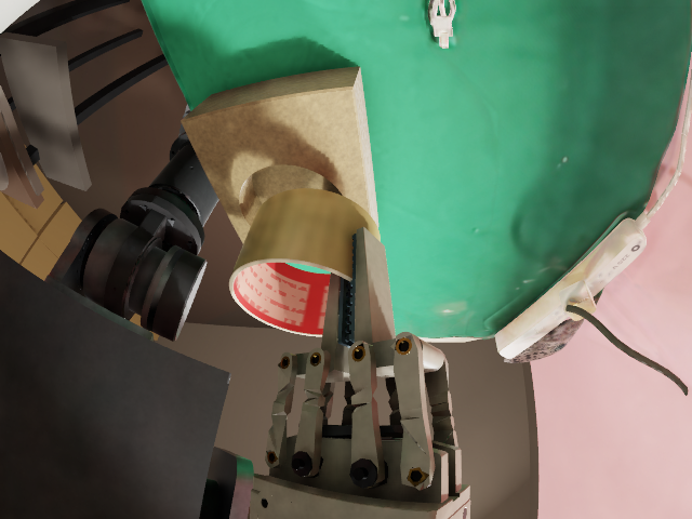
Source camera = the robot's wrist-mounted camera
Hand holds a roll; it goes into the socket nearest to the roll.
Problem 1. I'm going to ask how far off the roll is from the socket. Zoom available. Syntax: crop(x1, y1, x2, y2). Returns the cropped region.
crop(160, 90, 450, 380)
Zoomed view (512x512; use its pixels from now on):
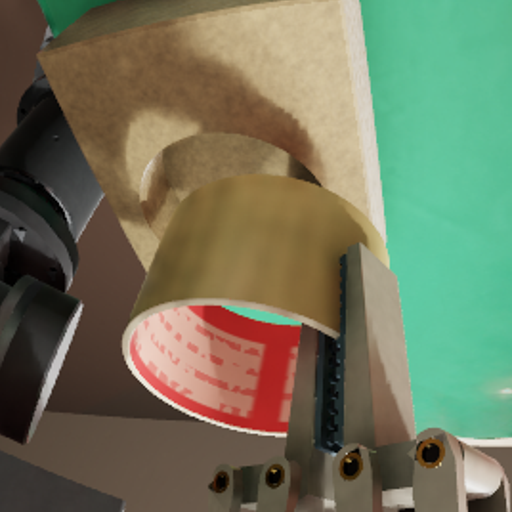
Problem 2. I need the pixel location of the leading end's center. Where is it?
(275, 262)
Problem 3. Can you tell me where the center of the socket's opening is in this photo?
(233, 216)
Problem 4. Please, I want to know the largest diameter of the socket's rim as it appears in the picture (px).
199 px
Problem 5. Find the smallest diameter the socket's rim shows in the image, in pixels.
143 px
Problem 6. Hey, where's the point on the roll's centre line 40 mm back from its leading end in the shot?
(254, 357)
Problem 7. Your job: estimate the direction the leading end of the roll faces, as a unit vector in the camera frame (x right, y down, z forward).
[0.11, -0.78, 0.61]
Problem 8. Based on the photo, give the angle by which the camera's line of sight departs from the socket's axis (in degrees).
45°
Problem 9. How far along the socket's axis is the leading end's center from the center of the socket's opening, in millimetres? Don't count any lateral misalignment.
31 mm
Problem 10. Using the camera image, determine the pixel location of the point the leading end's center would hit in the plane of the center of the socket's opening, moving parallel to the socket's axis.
(290, 204)
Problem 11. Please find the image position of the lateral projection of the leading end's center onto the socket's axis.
(214, 272)
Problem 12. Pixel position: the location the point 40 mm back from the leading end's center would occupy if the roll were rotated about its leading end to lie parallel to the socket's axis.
(252, 356)
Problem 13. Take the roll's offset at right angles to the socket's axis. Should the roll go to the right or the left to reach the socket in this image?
The left
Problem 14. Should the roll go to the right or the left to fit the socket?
It should go to the left.
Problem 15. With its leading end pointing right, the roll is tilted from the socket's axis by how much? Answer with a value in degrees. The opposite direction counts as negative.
-1
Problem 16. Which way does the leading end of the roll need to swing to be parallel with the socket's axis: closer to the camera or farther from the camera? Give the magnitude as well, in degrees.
farther, 1°
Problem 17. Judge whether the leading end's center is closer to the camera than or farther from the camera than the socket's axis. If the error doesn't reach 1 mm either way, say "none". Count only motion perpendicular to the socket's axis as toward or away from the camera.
closer
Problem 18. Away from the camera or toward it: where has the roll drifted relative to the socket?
Toward it
